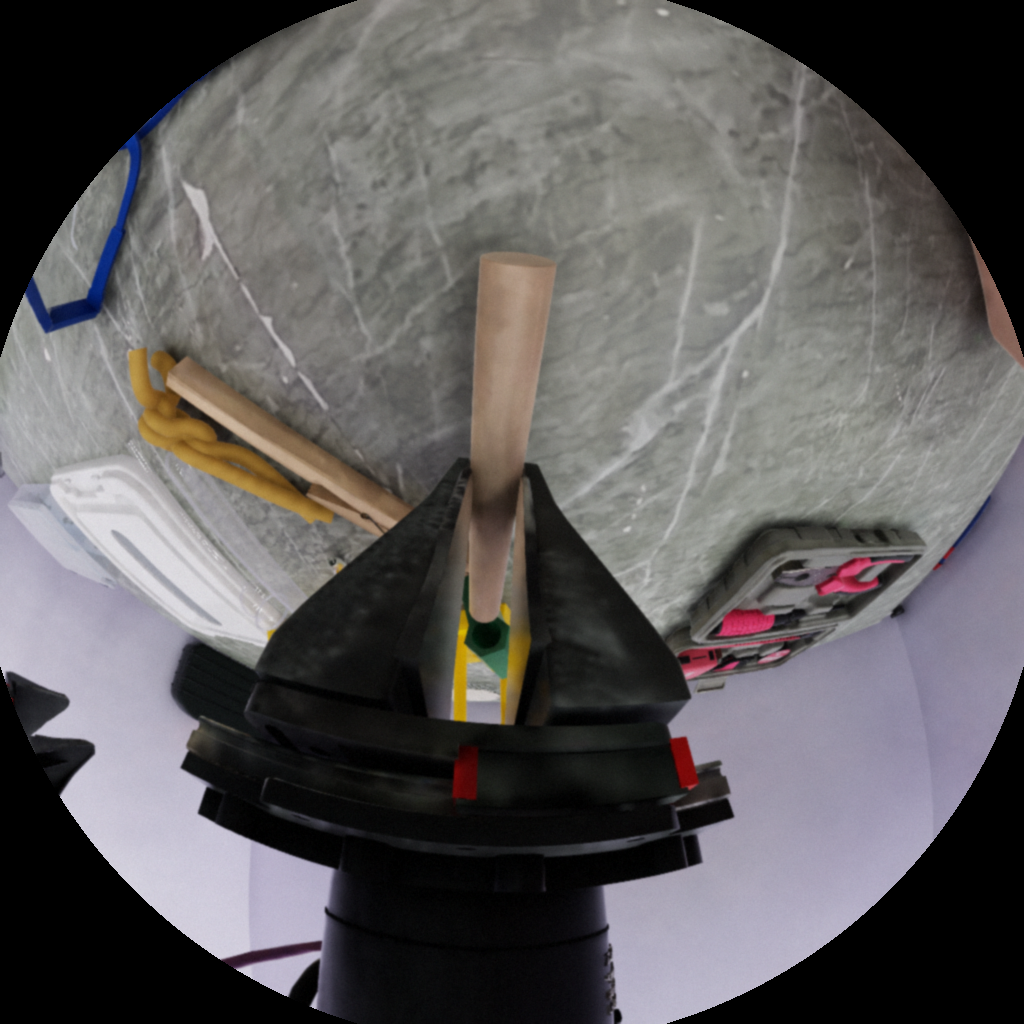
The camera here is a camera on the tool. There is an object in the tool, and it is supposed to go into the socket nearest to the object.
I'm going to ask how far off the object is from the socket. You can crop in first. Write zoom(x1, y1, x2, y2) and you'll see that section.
zoom(390, 540, 520, 670)
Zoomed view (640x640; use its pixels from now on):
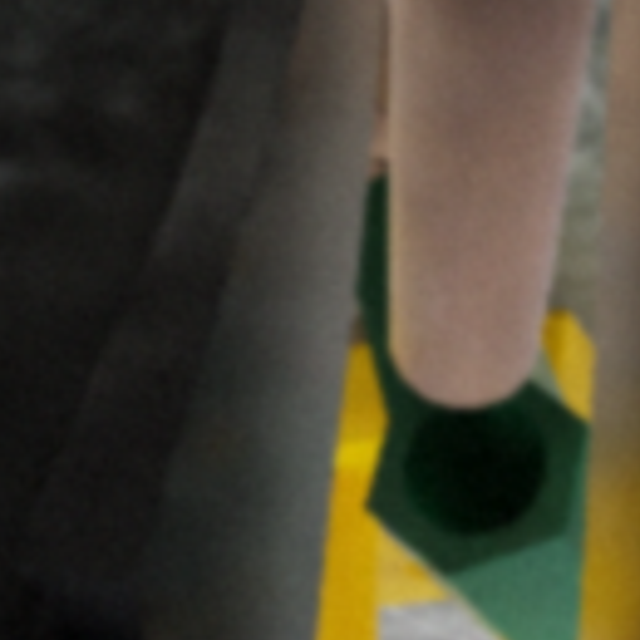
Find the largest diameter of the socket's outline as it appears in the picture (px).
149 px
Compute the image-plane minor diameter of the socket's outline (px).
132 px
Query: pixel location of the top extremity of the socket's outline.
(477, 397)
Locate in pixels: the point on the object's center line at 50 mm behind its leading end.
(487, 63)
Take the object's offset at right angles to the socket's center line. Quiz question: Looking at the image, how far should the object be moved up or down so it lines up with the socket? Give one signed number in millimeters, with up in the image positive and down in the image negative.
-7.6 mm
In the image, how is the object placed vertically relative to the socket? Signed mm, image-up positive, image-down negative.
+7.6 mm
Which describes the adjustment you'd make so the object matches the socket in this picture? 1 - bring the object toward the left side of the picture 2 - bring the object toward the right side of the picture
1
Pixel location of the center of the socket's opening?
(474, 465)
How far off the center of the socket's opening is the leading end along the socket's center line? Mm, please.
14.1 mm
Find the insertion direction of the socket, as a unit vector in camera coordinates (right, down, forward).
[0.22, 0.64, 0.74]
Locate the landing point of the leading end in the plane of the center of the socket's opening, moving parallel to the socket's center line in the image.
(502, 397)
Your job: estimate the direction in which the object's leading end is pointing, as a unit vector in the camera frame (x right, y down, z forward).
[-0.10, 0.64, 0.77]
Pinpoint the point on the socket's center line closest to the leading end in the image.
(433, 412)
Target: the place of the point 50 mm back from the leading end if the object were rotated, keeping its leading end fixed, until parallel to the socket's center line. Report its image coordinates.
(281, 57)
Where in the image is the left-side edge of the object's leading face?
(389, 336)
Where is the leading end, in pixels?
(464, 340)
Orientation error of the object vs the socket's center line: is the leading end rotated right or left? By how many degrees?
left, 18.4 deg
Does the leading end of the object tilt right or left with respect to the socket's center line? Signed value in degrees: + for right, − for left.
-18.4
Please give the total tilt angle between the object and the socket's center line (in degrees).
18.4 deg
